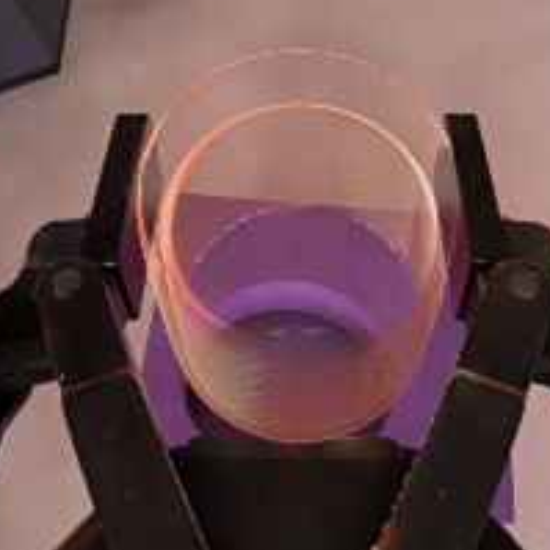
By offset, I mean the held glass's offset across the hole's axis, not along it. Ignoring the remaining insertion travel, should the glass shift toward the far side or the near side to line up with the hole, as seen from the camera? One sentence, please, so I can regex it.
It should shift toward the far side.
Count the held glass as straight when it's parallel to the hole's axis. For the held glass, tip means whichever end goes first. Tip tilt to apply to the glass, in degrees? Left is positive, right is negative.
+2°
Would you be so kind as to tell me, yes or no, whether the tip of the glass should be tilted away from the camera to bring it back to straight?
No
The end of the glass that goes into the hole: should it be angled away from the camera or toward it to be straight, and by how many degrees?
Toward the camera, 13°
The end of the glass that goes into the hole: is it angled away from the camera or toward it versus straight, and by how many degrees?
Away from the camera, 13°
